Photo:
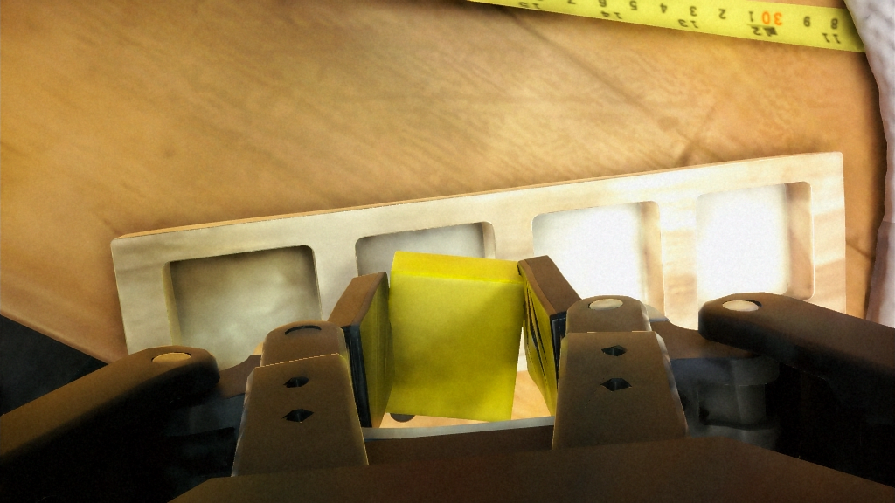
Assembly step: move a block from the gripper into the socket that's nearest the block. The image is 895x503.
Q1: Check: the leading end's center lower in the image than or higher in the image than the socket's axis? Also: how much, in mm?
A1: higher, 2.0 mm
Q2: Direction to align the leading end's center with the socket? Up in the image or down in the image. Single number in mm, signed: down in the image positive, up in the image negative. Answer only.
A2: +2.0
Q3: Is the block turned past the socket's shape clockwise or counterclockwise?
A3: clockwise
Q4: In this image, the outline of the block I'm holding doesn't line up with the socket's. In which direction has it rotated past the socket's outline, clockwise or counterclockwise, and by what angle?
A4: Clockwise, 11°.
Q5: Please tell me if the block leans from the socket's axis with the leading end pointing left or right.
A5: right
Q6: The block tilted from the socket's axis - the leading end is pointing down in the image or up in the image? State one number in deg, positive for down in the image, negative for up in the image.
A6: -8
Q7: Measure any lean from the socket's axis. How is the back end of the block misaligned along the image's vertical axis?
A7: Tilted down
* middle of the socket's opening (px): (431, 295)
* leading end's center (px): (451, 322)
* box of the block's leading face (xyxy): [385, 249, 521, 391]
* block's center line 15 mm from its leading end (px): (452, 349)
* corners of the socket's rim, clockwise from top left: (352, 238), (492, 219), (504, 349), (370, 371)
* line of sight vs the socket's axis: 16°
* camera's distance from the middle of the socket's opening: 20.5 cm
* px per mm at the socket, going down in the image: 3.5
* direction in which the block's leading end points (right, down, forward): [0.00, -0.28, 0.96]
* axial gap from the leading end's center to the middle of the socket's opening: 39.5 mm
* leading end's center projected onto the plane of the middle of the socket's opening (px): (423, 288)
